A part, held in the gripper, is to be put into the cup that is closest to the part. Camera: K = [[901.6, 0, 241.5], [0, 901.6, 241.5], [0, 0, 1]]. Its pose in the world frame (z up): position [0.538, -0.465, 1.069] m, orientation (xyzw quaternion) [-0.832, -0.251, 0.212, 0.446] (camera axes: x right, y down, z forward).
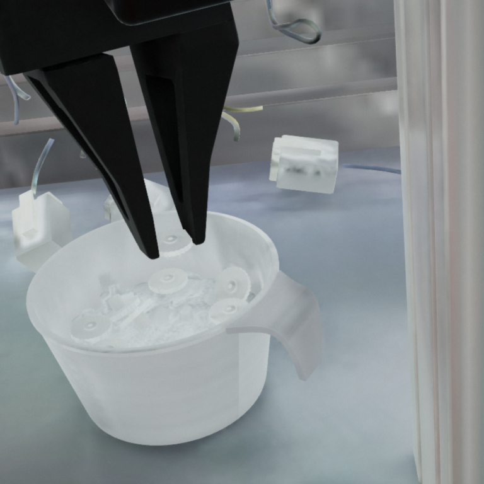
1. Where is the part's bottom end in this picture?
[173, 256]
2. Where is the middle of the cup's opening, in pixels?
[152, 272]
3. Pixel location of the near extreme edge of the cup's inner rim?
[165, 342]
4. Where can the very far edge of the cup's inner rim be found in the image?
[141, 216]
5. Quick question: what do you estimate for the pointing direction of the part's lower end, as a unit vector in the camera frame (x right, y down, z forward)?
[0.12, 0.84, 0.53]
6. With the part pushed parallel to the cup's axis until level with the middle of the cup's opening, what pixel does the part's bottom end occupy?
[177, 273]
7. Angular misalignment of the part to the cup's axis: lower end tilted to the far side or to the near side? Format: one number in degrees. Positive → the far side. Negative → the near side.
1
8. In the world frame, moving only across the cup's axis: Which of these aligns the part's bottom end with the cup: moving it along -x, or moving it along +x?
-x
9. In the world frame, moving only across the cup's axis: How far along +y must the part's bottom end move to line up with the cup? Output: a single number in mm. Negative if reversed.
-3.9
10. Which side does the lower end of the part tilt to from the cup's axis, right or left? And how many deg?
0°
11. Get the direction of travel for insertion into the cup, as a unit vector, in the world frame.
[0.00, 0.00, -1.00]
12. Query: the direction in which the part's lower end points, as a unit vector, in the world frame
[-0.02, 0.01, -1.00]
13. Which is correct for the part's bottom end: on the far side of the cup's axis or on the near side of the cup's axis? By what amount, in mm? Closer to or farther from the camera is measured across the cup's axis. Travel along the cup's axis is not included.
4.0 mm to the near side
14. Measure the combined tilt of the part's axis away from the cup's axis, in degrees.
1
